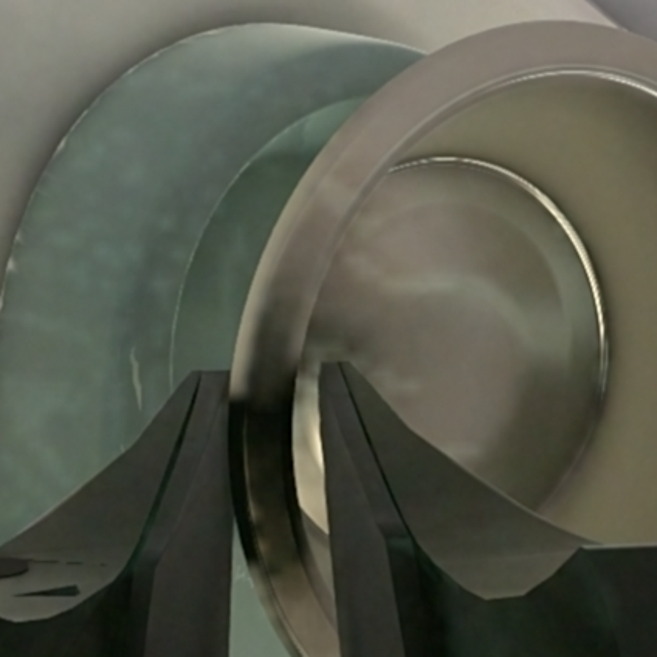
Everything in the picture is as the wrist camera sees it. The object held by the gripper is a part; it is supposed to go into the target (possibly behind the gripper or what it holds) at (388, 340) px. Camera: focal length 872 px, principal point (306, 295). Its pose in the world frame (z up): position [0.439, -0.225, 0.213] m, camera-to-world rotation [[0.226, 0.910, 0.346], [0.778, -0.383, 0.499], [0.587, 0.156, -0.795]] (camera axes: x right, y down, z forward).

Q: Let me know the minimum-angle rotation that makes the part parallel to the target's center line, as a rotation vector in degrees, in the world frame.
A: [-8, 9, 0]
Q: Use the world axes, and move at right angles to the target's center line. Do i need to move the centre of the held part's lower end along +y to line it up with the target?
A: Yes
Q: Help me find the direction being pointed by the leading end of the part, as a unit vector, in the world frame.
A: [0.15, 0.14, -0.98]
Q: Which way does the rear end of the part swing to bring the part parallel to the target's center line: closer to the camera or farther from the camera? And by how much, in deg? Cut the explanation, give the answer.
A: Farther, 12 degrees
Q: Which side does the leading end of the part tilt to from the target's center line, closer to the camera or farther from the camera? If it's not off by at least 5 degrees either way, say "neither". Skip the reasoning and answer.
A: Farther
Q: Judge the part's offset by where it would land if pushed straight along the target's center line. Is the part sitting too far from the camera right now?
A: No
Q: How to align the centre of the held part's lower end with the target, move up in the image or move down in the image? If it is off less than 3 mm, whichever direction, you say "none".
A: none
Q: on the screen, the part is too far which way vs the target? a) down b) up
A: a
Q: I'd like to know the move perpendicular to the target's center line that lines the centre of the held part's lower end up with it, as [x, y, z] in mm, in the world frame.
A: [4.0, 8.8, 0.0]
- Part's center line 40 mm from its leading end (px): (570, 399)
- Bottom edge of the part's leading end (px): (386, 574)
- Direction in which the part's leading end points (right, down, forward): [-0.43, -0.07, 0.90]
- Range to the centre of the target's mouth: 22.5 cm
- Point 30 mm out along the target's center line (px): (475, 366)
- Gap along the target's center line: 29.9 mm
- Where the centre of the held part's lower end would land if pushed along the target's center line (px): (359, 341)
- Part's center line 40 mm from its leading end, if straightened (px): (597, 415)
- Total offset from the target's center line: 9.7 mm
